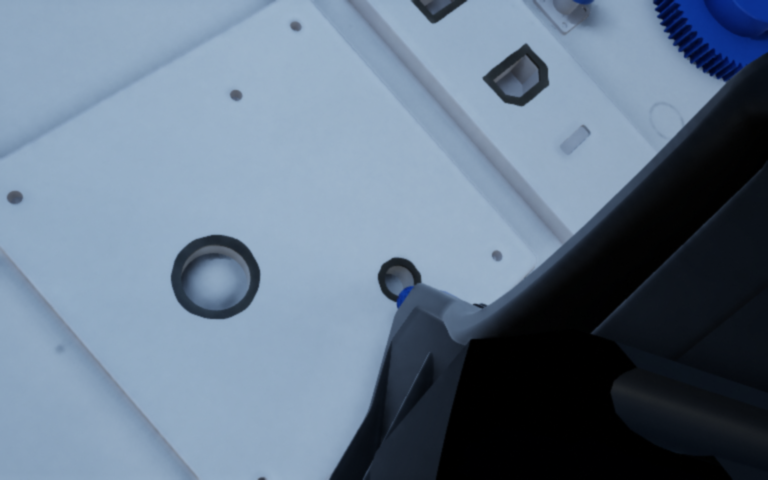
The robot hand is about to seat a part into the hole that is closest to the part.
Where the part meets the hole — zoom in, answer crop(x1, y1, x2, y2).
crop(320, 230, 490, 400)
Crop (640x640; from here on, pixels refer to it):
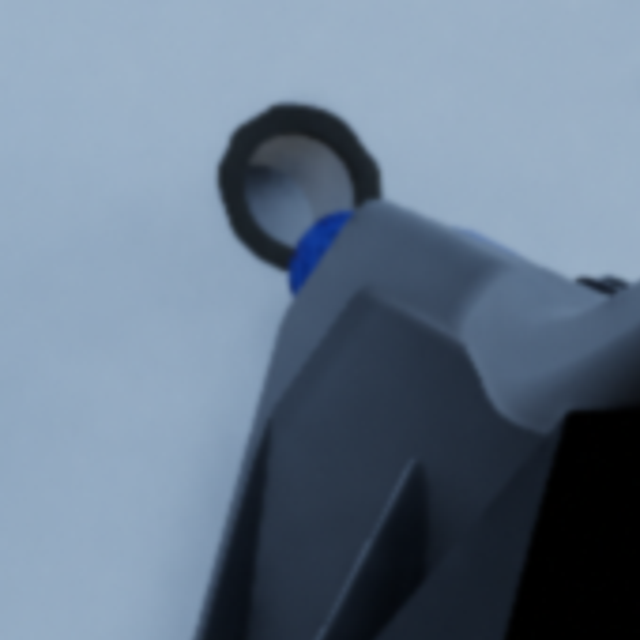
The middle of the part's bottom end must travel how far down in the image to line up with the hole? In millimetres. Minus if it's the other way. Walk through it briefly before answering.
Leading end at (345, 269), hole at (301, 189)
Gap along the axis ≈ 13.0 mm
Pushed straight in, it lands at (283, 306)
Its miss has a component of 118.7 px down in the image
Scale that way ≈ 13.46 px/mm
Offset = 118.7 / 13.46 = 8.8 mm
So: -8.8
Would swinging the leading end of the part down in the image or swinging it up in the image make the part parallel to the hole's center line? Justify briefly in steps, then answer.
Leading end at (345, 269)
10 mm back along its center line: (386, 298)
If it were straight, that would be at (399, 237)
The difference has a component of 59.4 px down in the image
At about 15.45 px/mm, that's 59.4 / 15.45 = 3.8 mm
Its rear end leans asin(3.8 / 10) = 22° that way, so its leading end points up in the image
So: Down
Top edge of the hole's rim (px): (301, 131)
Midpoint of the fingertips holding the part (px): (445, 291)
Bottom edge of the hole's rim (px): (301, 248)
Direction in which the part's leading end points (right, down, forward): [-0.22, -0.09, 0.97]
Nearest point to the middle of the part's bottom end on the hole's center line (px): (363, 144)
